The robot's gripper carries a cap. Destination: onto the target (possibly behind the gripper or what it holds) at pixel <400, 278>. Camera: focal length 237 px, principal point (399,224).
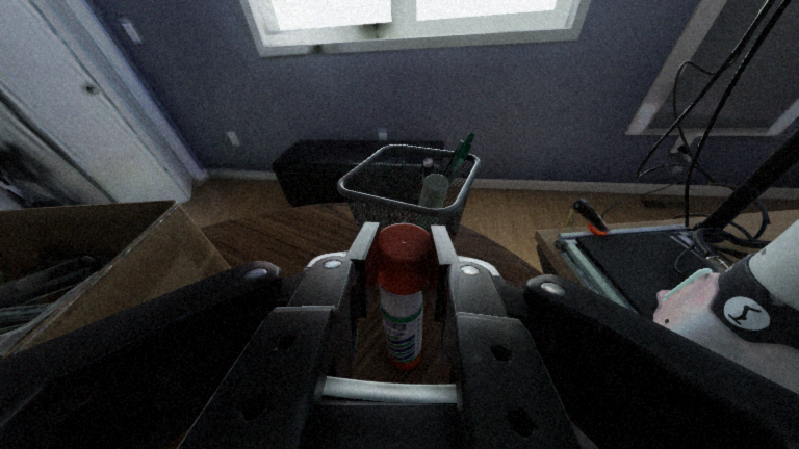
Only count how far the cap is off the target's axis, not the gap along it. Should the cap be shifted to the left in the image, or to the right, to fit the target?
It should be shifted to the left.

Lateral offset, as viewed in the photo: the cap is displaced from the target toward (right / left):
Right

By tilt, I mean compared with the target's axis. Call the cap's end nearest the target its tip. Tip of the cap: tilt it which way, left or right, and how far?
3° to the right

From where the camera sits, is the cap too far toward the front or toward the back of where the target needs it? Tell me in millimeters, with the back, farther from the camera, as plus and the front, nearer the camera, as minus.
-5.7 mm

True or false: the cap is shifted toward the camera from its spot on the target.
True
